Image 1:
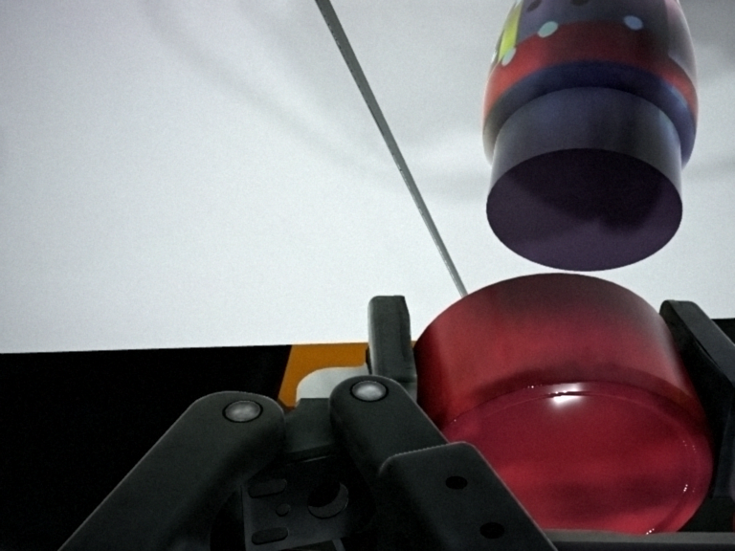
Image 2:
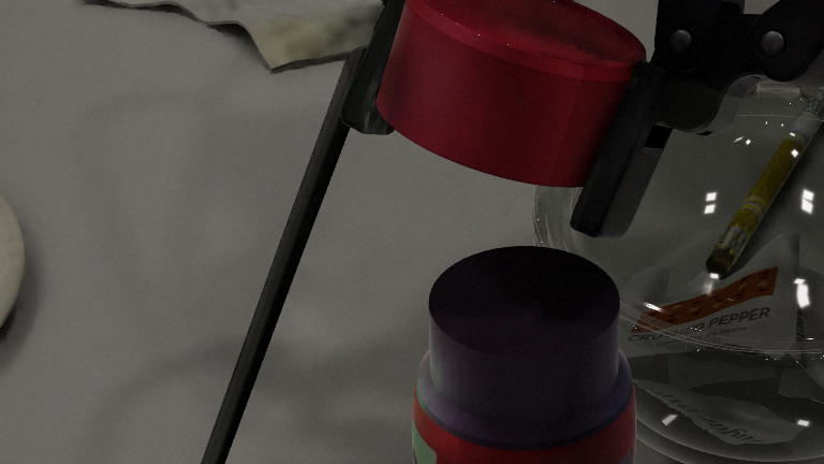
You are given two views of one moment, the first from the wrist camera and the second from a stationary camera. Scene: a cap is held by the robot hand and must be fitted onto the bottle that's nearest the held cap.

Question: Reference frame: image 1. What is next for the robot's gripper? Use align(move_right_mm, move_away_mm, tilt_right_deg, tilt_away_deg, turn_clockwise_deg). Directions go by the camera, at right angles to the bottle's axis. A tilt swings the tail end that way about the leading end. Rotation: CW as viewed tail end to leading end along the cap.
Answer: align(6.5, -0.5, -11, 19, 0)
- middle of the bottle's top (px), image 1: [580, 215]
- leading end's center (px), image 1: [537, 378]
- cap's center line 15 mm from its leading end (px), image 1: [548, 435]
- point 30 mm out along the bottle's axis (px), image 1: [574, 330]
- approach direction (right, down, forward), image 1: [0.19, -0.81, 0.56]
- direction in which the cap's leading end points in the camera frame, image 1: [0.03, -0.58, 0.82]
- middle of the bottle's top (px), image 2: [524, 299]
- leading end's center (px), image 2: [494, 135]
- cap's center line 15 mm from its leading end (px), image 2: [515, 71]
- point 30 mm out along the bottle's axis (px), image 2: [523, 185]
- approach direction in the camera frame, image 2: [0.02, 0.82, 0.57]
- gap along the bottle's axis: 41.5 mm
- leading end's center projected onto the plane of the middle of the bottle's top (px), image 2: [495, 294]
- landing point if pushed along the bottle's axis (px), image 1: [550, 215]
